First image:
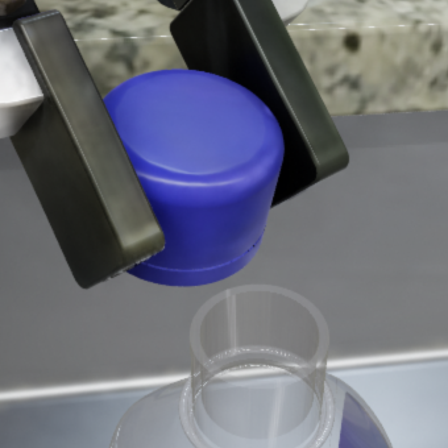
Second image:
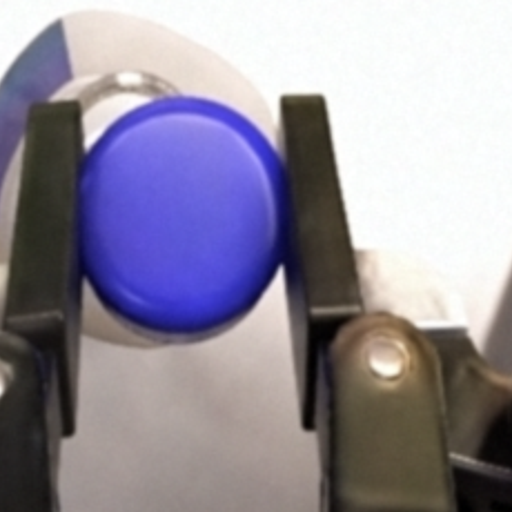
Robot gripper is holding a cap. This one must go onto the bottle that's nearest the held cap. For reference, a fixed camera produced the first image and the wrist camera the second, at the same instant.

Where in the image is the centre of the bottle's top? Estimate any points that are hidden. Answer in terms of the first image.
(259, 333)
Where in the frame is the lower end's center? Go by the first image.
(176, 219)
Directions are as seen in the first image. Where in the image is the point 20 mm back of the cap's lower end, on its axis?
(189, 131)
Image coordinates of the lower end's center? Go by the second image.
(180, 232)
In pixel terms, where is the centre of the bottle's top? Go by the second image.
(129, 145)
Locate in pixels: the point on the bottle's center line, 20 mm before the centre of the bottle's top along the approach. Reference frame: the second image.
(130, 134)
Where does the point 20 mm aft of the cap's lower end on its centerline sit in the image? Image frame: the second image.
(181, 206)
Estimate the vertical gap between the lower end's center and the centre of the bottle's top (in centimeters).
2.1 cm
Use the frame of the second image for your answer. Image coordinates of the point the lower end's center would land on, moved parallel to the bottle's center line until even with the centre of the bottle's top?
(173, 233)
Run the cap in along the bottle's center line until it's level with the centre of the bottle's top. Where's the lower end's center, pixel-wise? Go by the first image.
(179, 305)
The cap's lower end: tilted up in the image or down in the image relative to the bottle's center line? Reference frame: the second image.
down
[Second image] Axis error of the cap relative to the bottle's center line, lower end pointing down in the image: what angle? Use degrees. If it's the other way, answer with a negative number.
9
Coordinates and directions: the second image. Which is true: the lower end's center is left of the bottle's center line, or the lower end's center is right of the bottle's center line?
right
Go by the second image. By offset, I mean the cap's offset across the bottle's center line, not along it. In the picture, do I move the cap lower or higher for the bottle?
Move it higher in the picture.
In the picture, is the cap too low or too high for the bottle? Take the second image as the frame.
It's too low in the picture.
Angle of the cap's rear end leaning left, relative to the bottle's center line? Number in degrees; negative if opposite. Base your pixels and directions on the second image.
3
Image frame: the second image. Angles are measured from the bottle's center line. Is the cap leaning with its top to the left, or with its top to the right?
Top to the left
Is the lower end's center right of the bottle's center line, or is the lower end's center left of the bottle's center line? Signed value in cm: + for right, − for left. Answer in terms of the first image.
-1.5
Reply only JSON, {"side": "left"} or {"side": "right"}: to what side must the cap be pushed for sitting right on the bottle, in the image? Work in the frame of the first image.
{"side": "right"}
